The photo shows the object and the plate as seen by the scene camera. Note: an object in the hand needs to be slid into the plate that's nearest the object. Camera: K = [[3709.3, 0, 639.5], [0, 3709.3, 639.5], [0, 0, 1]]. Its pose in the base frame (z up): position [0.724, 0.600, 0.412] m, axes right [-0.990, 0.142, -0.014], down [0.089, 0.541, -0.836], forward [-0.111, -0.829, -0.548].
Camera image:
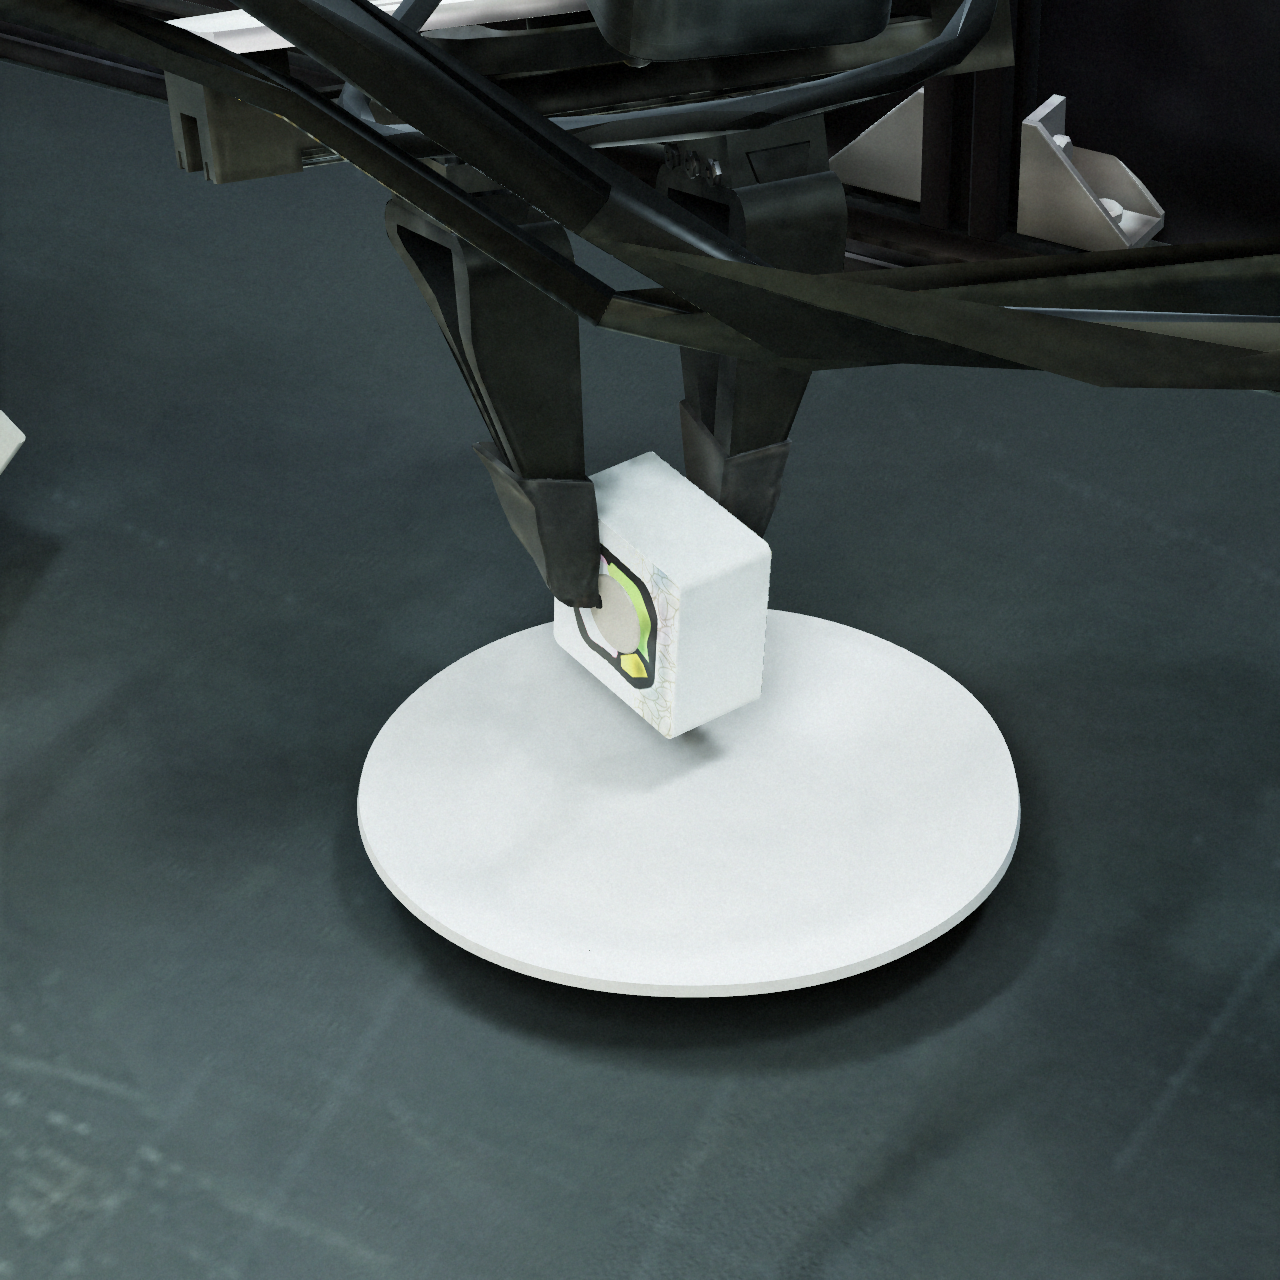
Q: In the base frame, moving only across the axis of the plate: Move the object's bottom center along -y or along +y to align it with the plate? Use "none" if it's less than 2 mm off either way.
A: +y
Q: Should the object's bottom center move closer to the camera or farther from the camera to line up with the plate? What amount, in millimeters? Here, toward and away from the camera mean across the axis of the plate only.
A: Closer, 32 mm
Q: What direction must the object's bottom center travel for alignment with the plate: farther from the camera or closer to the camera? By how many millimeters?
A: Closer, 32 mm
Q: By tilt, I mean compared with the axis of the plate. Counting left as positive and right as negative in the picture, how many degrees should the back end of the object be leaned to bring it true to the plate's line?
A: 3°
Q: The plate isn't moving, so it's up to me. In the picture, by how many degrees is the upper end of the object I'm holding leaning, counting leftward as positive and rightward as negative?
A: -3°
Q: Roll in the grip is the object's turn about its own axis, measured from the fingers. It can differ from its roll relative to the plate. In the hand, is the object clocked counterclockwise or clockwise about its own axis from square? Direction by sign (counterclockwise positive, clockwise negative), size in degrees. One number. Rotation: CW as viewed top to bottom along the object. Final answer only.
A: 18
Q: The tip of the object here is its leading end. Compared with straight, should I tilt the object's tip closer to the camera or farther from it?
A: Closer to the camera.
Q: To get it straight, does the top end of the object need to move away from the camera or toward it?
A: Away
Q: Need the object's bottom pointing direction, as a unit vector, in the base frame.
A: [0.04, -0.09, -0.99]
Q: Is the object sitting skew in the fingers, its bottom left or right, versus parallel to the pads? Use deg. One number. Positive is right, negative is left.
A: 1
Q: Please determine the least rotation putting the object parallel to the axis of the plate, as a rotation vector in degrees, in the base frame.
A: [5, 2, 0]
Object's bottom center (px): [656, 670]
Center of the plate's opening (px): [691, 782]
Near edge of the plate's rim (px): [695, 983]
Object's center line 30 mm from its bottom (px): [662, 545]
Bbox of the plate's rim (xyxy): [373, 612, 1006, 978]
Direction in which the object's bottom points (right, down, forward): [-0.04, 0.78, 0.62]
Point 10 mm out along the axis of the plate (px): [691, 738]
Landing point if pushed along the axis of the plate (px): [656, 684]
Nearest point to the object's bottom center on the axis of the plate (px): [691, 768]
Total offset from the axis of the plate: 33 mm
